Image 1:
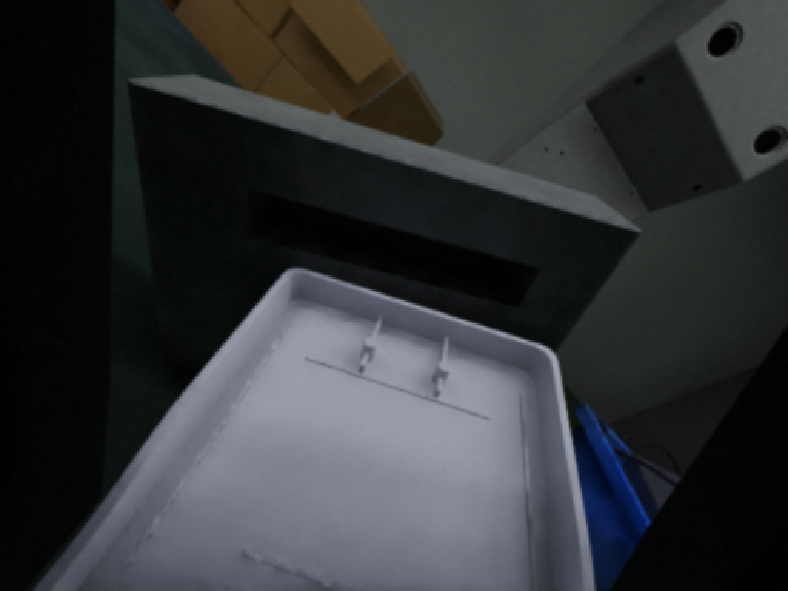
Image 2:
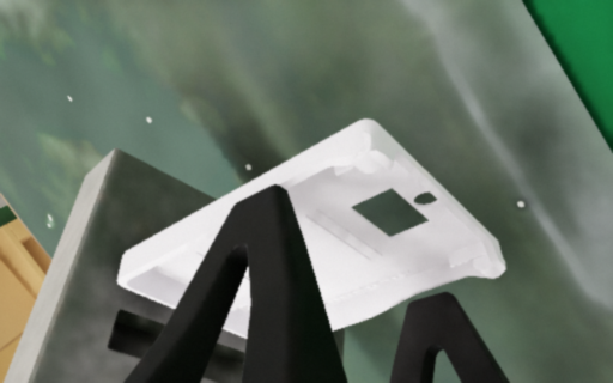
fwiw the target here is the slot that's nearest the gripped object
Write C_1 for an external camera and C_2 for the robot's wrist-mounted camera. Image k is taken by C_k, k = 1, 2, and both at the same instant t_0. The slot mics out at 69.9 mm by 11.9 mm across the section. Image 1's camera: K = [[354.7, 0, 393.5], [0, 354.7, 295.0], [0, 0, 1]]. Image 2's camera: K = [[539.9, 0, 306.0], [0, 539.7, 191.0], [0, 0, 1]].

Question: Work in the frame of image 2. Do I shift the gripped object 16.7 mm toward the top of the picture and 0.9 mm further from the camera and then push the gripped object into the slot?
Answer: Not yet. That move goes the wrong way. Tilt the gripped object's tail end 11° nearer to the camera, pivoting on its leading end. Turn it 2° clockwise, as seen from its tail end. Shift the gripped object 16.7 mm toward the bottom of the picture and 0.9 mm further from the camera. Then push it straight in.
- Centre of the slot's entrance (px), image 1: (393, 252)
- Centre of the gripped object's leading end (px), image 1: (416, 318)
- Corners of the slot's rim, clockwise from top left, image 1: (248, 188), (540, 268), (518, 307), (246, 236)
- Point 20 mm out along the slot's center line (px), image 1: (388, 299)
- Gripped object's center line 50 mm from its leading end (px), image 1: (355, 547)
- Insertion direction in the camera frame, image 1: [0.06, -0.55, 0.84]
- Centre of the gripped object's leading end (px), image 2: (204, 307)
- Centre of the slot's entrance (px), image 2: (213, 360)
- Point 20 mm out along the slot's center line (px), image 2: (250, 350)
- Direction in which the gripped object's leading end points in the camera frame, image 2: [-0.77, 0.40, 0.50]
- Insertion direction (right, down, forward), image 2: [-0.67, 0.36, 0.65]
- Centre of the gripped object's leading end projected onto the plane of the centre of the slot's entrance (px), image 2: (196, 311)
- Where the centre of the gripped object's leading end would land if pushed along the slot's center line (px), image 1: (416, 307)
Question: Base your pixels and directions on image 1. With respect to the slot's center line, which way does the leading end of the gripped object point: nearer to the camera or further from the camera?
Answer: Nearer
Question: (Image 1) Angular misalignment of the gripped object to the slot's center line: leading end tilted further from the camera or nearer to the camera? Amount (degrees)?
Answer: Nearer, 5°
